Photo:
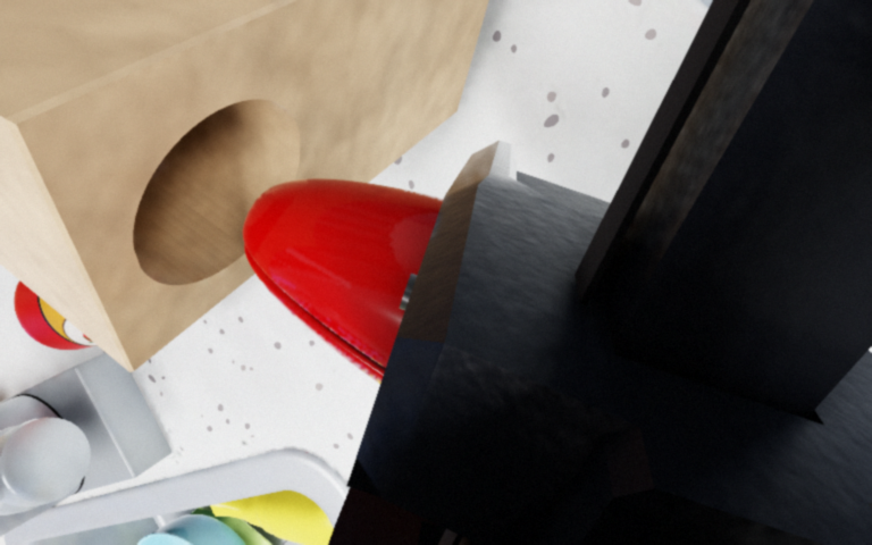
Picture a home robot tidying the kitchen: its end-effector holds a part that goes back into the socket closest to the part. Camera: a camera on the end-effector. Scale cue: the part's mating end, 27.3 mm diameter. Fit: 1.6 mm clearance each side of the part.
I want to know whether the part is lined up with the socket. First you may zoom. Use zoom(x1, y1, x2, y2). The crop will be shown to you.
zoom(20, 0, 480, 460)
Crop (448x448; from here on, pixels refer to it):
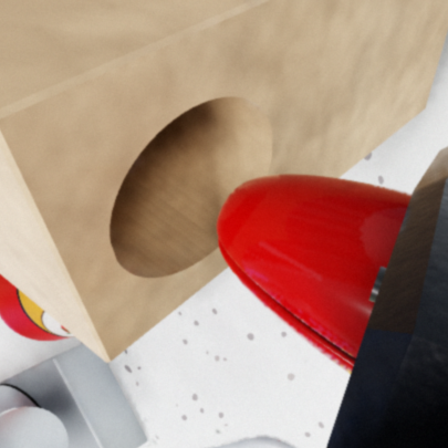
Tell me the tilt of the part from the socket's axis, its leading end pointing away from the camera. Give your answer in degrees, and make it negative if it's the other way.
-5.1
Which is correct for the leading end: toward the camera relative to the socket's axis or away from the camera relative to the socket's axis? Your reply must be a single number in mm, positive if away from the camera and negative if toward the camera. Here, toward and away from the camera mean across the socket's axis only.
0
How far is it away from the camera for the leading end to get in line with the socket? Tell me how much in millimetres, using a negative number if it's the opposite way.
0
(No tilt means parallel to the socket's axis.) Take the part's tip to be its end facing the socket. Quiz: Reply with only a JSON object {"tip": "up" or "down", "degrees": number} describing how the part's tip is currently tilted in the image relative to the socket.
{"tip": "down", "degrees": 9.8}
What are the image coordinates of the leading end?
(229, 210)
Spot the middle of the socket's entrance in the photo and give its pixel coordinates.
(201, 192)
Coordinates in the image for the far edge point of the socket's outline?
(242, 220)
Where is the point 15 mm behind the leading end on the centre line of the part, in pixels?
(320, 252)
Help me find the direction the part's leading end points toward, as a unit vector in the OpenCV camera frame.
[-0.90, -0.42, 0.10]
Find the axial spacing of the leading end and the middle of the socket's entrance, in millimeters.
6 mm
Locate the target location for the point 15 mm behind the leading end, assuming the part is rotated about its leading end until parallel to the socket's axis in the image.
(308, 266)
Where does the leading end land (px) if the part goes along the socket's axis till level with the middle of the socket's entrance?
(201, 190)
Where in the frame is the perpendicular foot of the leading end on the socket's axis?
(229, 211)
